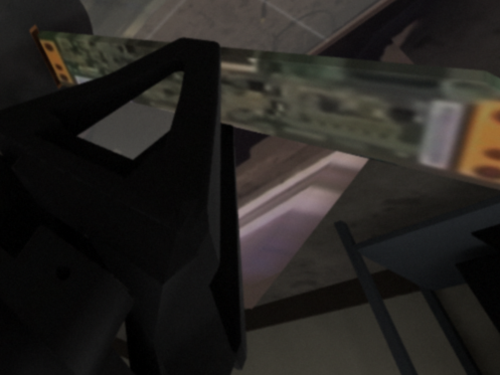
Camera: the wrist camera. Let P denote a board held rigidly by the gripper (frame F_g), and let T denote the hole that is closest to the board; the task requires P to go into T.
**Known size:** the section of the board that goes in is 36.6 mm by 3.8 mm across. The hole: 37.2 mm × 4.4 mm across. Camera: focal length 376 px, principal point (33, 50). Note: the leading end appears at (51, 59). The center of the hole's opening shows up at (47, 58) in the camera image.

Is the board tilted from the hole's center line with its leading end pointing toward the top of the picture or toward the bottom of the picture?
down

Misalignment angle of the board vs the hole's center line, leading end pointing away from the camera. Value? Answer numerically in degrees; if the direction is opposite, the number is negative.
-2.3

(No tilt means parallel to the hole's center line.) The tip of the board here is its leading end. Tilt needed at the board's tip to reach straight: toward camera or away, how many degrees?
Away, 2.3°

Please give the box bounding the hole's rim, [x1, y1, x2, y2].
[31, 28, 62, 86]

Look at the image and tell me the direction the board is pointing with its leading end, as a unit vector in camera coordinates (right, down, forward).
[-0.70, -0.11, 0.71]

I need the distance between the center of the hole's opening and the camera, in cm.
20.2 cm

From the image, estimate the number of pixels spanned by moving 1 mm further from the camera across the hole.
1.3

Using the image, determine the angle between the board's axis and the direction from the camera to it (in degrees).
47.9

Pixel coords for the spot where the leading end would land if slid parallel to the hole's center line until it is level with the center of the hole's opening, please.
(50, 58)
